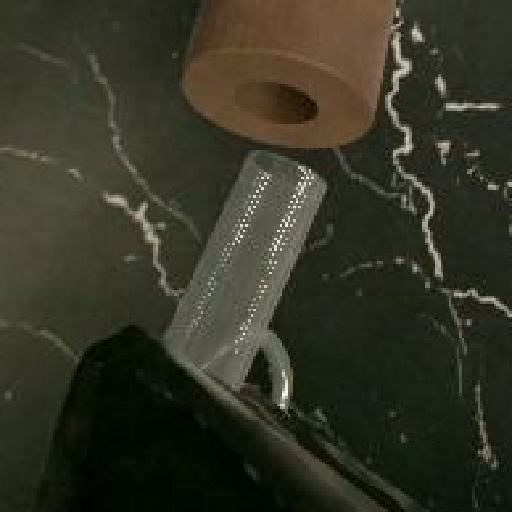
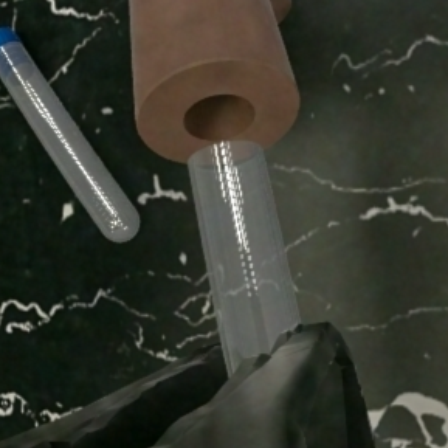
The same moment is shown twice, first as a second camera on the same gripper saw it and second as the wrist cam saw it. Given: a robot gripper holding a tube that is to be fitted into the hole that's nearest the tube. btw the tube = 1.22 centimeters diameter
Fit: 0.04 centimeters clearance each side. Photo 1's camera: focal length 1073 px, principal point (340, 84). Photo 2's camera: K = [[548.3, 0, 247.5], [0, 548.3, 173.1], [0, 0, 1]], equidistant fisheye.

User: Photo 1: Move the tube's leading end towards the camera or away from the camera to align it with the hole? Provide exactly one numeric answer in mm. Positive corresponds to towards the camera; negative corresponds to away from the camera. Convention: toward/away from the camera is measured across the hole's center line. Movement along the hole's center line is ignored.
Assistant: -2.3
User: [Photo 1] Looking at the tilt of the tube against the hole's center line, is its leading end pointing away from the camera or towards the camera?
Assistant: towards
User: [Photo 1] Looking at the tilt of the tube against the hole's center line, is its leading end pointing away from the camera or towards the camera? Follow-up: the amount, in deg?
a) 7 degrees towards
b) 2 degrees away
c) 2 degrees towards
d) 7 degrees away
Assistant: a
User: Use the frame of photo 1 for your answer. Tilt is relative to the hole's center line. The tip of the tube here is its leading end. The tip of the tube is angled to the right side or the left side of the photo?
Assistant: It is angled to the right side.
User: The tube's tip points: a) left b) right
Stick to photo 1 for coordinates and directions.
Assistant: b
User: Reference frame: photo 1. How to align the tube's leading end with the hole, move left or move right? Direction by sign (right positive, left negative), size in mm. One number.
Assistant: -3.9
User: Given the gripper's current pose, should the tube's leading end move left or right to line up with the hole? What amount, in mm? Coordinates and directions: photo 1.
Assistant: left, 3.9 mm
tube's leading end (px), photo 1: (287, 171)
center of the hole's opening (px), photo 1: (276, 103)
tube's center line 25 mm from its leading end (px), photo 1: (214, 335)
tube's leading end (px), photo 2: (225, 156)
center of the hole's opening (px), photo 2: (219, 118)
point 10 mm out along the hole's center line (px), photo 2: (227, 164)
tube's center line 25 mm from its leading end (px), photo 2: (256, 311)
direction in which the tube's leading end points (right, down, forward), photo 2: [-0.20, -0.92, 0.33]
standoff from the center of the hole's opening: 11.4 mm
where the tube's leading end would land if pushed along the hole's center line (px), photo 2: (215, 102)
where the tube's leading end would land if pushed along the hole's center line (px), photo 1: (303, 102)
